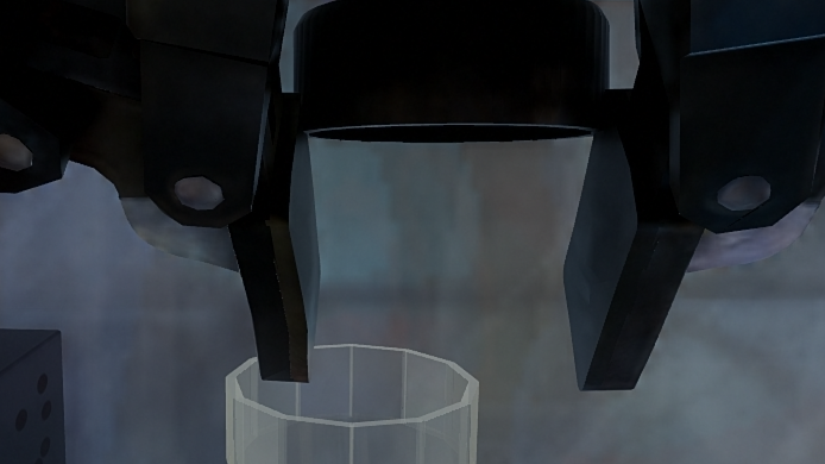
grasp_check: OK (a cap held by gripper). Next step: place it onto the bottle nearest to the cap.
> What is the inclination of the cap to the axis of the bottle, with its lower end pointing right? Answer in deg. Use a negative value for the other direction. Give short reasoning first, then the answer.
Lower end at (446, 136)
10 mm back along its center line: (447, 60)
If it were straight, that would be at (448, 59)
The difference has a component of 0.9 px left
At about 7.64 px/mm, that's 0.9 / 7.64 = 0.1 mm
Its tail end leans asin(0.1 / 10) = 1° that way, so its lower end points right
Final answer: 1
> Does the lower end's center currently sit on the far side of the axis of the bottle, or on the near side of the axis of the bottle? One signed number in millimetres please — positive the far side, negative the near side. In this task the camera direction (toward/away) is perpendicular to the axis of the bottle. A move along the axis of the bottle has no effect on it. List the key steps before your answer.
Lower end at (446, 136), bottle at (352, 378)
Gap along the axis ≈ 34.0 mm
Pushed straight on, it lands at (439, 383)
Its miss has a component of 1.1 px to the near side
Scale that way ≈ 2.27 px/mm
Offset = 1.1 / 2.27 = 0.5 mm
Final answer: -0.5
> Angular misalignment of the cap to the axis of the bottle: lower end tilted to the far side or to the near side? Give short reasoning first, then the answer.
Lower end at (446, 136)
10 mm back along its center line: (447, 60)
If it were straight, that would be at (448, 59)
The difference has a component of 0.6 px to the far side
At about 0.66 px/mm, that's 0.6 / 0.66 = 0.9 mm
Its tail end leans asin(0.9 / 10) = 5° that way, so its lower end points to the near side
Final answer: near side
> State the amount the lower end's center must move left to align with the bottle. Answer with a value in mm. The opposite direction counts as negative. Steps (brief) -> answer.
Lower end at (446, 136), bottle at (352, 378)
Gap along the axis ≈ 34.0 mm
Pushed straight on, it lands at (439, 383)
Its miss has a component of 87.5 px right
Scale that way ≈ 7.19 px/mm
Offset = 87.5 / 7.19 = 12.2 mm
Final answer: 12.2
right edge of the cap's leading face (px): (605, 136)
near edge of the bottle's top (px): (343, 425)
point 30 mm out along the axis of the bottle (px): (355, 165)
